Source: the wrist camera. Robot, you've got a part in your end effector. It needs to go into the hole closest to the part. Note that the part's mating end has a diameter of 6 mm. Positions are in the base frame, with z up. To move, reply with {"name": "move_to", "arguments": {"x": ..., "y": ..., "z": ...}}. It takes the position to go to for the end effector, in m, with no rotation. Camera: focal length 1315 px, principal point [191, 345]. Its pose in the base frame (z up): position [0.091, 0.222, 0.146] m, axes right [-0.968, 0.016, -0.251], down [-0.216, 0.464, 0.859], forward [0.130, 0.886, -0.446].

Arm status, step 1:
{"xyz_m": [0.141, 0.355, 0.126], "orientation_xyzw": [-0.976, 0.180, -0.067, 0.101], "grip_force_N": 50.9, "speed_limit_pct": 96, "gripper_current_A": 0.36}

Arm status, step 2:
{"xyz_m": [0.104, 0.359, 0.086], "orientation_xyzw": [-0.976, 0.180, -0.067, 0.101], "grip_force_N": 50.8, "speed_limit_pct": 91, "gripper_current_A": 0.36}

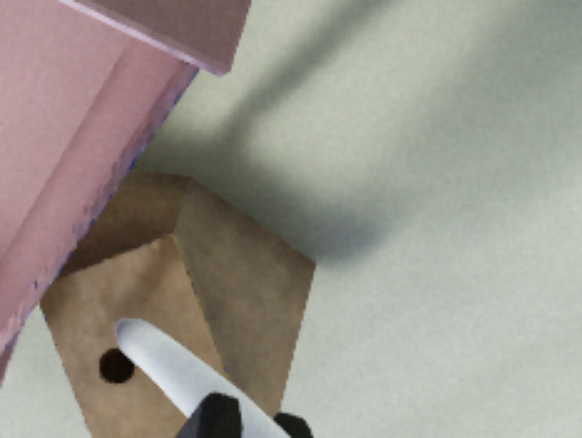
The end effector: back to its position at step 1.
{"name": "move_to", "arguments": {"x": 0.141, "y": 0.355, "z": 0.126}}
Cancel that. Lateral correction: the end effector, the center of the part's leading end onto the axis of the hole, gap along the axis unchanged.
{"name": "move_to", "arguments": {"x": 0.103, "y": 0.362, "z": 0.092}}
